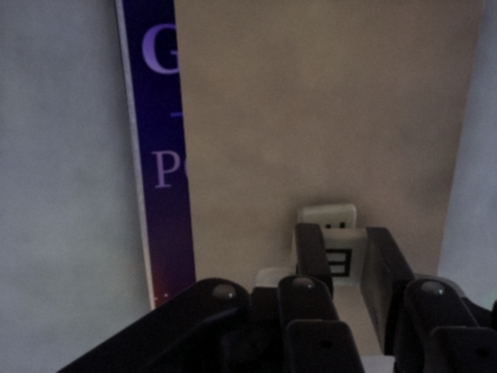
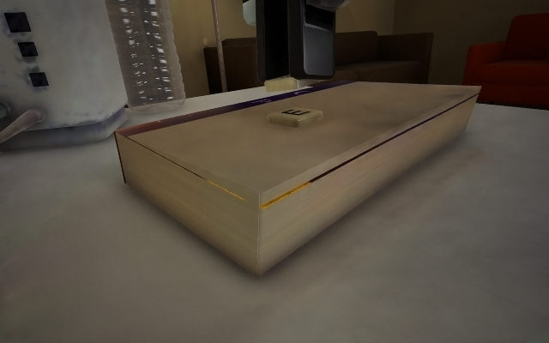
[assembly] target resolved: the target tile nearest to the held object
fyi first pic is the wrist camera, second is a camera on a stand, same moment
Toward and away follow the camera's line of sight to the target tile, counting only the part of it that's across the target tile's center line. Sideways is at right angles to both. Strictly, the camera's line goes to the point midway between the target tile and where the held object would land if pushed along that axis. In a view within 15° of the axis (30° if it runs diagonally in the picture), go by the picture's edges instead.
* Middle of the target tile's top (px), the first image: [327, 234]
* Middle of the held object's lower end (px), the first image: [335, 252]
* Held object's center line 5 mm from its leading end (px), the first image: [337, 262]
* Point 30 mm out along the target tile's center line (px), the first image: [352, 289]
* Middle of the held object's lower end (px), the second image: [294, 86]
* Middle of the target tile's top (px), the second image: [294, 112]
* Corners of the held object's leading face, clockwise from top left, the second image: [264, 92], [293, 84], [324, 80], [295, 89]
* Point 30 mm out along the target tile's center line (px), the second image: [292, 41]
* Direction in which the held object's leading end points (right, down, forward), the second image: [0.20, 0.92, 0.33]
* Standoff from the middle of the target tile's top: 11.4 mm
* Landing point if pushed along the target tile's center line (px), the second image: [295, 112]
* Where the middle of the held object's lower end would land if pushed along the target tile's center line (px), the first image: [327, 233]
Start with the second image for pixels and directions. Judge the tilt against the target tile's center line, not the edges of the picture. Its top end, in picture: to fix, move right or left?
right
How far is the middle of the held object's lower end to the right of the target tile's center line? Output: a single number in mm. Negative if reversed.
0.2
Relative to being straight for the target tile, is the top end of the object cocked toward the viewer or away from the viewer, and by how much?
Away from the viewer, 2°
